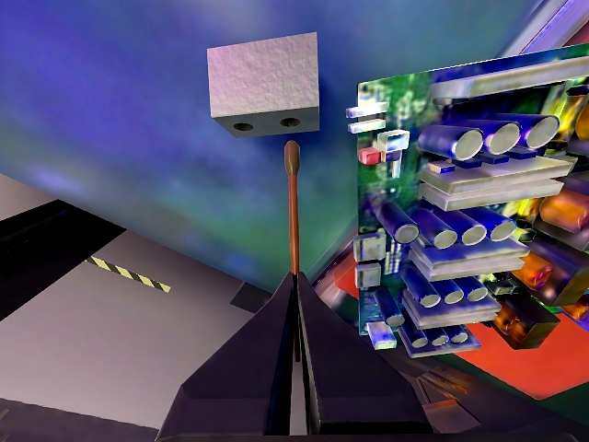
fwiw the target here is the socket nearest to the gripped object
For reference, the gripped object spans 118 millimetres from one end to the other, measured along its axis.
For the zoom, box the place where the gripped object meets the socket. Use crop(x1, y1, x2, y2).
crop(220, 90, 340, 210)
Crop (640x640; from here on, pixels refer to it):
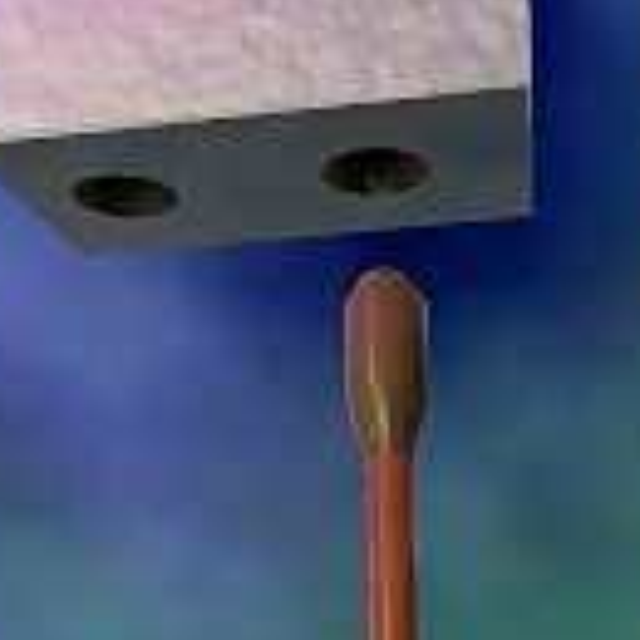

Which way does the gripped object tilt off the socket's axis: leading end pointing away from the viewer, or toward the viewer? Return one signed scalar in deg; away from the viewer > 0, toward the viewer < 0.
10

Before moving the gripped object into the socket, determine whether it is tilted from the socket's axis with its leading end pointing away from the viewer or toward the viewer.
Away

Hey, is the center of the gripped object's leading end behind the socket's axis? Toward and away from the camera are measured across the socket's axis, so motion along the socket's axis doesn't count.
No

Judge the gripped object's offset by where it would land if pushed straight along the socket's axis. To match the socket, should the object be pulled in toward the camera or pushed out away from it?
Pushed out

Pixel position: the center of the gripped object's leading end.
(385, 279)

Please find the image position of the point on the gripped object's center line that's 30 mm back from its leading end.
(392, 549)

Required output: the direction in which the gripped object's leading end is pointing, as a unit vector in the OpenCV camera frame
[-0.03, -0.99, 0.12]

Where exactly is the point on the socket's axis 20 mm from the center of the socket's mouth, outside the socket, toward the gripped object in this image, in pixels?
(383, 356)

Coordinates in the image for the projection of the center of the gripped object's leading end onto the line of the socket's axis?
(380, 287)

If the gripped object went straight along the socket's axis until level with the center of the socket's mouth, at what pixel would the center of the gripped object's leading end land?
(380, 163)
